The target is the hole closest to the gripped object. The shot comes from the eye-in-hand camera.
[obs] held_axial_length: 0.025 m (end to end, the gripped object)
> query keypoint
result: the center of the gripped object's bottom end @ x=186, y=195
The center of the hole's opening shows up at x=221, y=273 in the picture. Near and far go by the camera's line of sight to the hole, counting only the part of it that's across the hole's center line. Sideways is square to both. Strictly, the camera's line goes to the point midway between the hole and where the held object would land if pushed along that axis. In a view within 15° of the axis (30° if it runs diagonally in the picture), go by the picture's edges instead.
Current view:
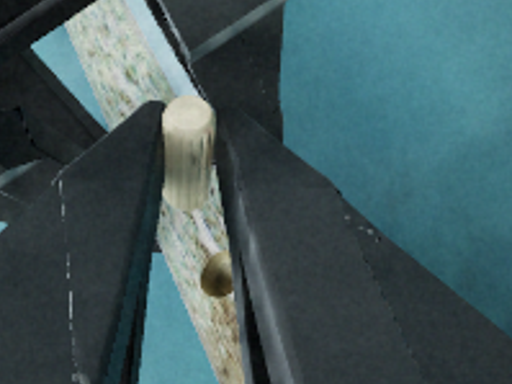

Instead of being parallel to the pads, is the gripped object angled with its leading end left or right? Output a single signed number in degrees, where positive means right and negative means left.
0
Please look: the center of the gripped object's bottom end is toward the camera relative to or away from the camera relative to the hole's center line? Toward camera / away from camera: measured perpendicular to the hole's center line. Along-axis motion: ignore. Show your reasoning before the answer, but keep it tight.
Leading end at x=186, y=195, hole at x=221, y=273
Gap along the axis ≈ 13.8 mm
Pushed straight in, it lands at x=219, y=233
Its miss has a component of 29.7 px away from the camera
Scale that way ≈ 4.86 px/mm
Offset = 29.7 / 4.86 = 6.1 mm
=> away
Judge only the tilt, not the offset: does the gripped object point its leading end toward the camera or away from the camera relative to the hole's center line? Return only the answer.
away
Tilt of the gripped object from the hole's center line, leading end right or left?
left
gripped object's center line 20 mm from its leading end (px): x=188, y=128
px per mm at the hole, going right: 6.0
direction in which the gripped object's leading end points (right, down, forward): [0.02, 0.66, 0.75]
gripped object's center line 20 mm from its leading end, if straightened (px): x=129, y=131
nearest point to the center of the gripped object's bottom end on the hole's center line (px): x=186, y=236
